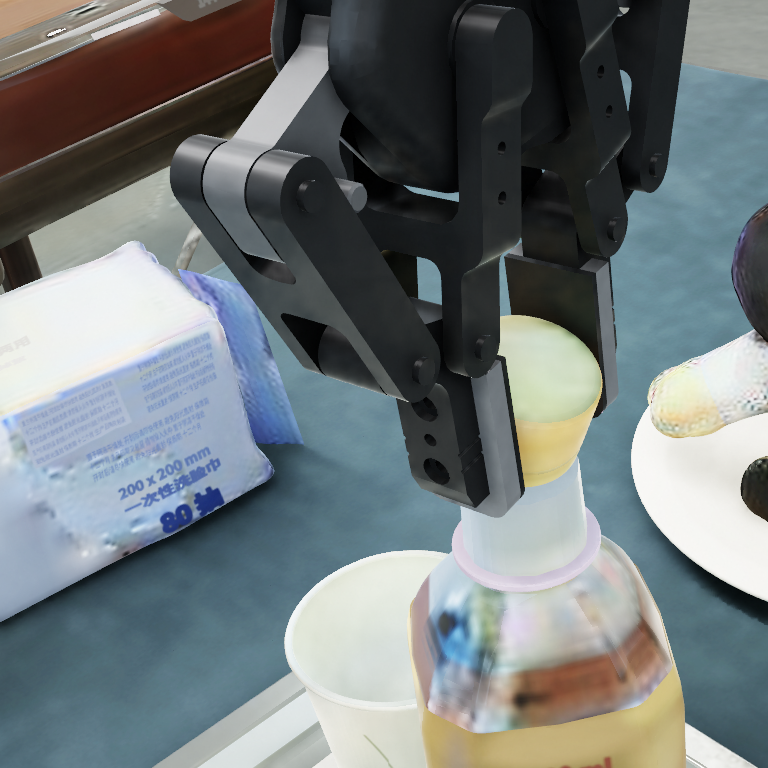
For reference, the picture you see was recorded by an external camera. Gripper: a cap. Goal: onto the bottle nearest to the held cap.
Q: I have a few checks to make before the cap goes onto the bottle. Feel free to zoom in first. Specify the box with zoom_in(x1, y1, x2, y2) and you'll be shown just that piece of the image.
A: zoom_in(380, 350, 620, 590)
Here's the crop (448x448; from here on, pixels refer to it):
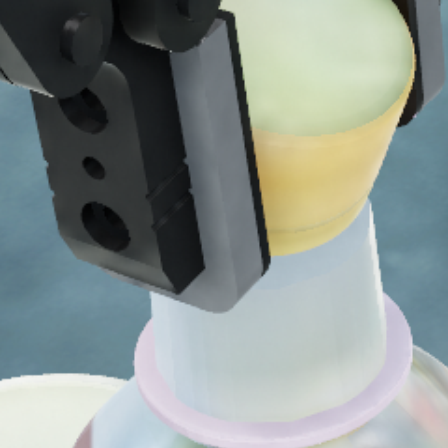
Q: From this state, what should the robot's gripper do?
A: Swing the cap's rear end 17° left and 16° away from the camera, pivoting on its bottom. Move the cap 1.4 mm right and 1.7 mm toward the camera. Then slide it straight on.
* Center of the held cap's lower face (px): (237, 150)
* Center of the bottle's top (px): (258, 221)
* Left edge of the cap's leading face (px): (103, 140)
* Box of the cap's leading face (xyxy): [103, 48, 371, 258]
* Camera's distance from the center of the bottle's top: 32.1 cm
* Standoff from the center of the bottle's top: 9.4 mm
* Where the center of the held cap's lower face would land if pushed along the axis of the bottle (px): (246, 214)
